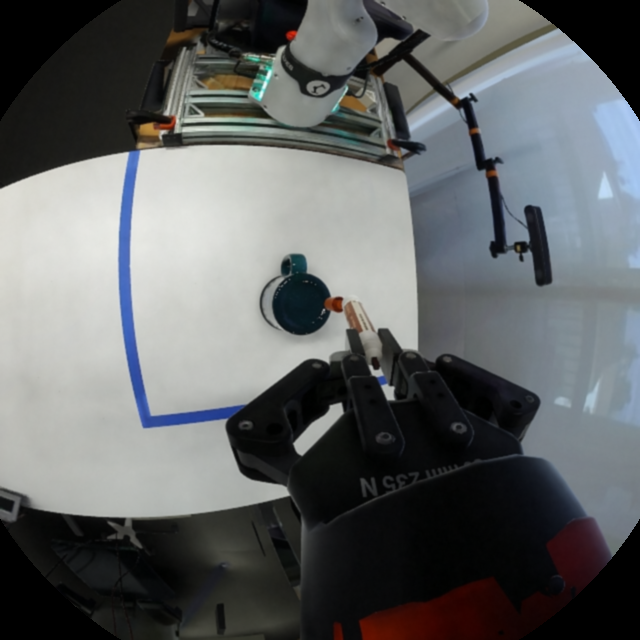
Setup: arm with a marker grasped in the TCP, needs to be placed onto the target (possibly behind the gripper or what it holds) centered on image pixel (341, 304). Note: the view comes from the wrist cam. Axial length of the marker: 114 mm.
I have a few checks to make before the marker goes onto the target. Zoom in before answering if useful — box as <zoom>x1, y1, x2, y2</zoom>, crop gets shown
<zoom>300, 240, 400, 340</zoom>
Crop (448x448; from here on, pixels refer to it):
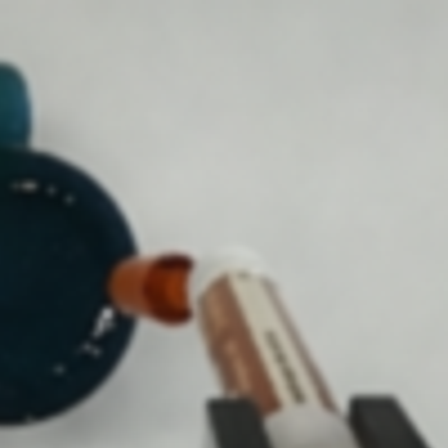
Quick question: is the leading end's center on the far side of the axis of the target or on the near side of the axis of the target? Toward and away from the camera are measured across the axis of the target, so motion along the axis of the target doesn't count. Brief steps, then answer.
Leading end at (229, 285), target at (185, 290)
Gap along the axis ≈ 33.9 mm
Pushed straight on, it lands at (156, 281)
Its miss has a component of 29.4 px to the near side
Scale that way ≈ 3.72 px/mm
Offset = 29.4 / 3.72 = 7.9 mm
=> Near side
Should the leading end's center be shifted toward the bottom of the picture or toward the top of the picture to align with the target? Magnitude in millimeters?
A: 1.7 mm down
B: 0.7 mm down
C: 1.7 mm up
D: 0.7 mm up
A
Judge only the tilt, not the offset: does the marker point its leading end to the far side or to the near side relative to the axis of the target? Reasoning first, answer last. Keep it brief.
Leading end at (229, 285)
50 mm back along its center line: (267, 376)
If it were straight, that would be at (373, 294)
The difference has a component of 82.3 px to the near side
At about 4.73 px/mm, that's 82.3 / 4.73 = 17.4 mm
Its back end leans asin(17.4 / 50) = 20° that way, so its leading end points to the far side
=> Far side
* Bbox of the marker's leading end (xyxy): [187, 244, 271, 325]
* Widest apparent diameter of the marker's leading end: 85 px
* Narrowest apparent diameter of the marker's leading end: 80 px
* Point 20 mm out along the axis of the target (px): (227, 293)
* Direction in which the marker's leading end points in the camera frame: [-0.02, -0.37, 0.93]
